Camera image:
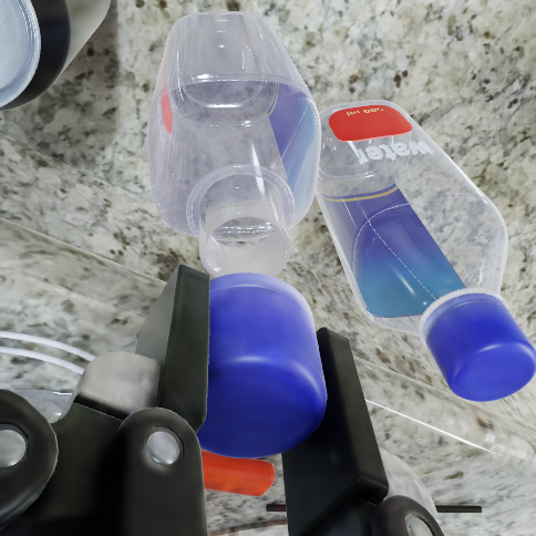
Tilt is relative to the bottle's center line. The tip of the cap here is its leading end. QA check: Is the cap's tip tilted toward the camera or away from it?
The tip is tilted 3° away from the camera.
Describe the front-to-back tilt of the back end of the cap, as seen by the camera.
Leaning toward the camera
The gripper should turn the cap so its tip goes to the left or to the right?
So the tip goes to the left.
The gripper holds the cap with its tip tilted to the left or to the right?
The tip is tilted to the right.
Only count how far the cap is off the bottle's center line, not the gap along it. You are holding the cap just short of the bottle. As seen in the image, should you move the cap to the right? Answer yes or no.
Yes
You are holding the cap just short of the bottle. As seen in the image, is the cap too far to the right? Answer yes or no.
No
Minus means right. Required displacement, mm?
-2 mm
